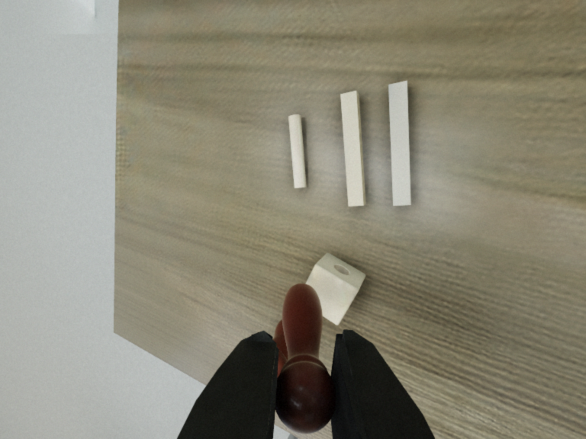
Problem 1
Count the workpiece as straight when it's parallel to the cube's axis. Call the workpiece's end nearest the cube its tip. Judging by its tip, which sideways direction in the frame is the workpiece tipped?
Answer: Left

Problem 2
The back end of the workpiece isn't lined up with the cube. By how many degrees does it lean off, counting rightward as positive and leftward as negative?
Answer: +21°

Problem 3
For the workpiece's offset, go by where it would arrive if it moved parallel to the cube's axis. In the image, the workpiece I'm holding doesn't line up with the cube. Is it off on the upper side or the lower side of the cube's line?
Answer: upper

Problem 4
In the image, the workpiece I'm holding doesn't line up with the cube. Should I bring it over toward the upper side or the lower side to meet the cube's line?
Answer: lower

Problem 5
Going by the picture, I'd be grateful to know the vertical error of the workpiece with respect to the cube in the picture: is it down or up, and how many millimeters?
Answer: Up, 9.0 mm

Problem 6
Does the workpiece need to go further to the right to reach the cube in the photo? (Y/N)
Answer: Y

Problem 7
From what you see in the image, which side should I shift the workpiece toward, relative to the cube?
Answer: The right

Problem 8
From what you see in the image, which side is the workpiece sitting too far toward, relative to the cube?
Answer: The left
